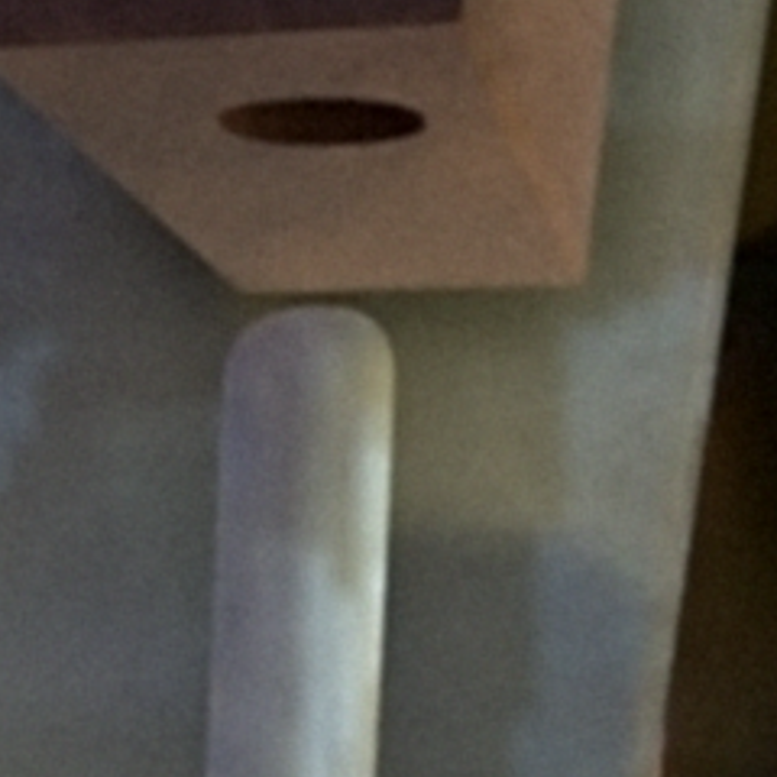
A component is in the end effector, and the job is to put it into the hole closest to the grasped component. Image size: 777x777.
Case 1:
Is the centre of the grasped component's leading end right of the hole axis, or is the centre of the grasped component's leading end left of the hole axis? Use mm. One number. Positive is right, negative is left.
0.4
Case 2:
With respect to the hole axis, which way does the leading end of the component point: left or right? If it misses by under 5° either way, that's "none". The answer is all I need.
none
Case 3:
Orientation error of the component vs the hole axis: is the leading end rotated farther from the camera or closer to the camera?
farther
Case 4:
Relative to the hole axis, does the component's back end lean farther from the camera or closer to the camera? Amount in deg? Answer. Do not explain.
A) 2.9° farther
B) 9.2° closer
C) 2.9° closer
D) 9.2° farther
B
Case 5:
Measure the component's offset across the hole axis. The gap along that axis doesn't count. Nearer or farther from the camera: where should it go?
nearer
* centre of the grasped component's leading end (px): [311, 314]
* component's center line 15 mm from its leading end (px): [302, 553]
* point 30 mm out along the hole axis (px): [279, 628]
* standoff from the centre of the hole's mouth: 10.5 mm
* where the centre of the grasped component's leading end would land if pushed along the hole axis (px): [326, 132]
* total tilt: 9.6°
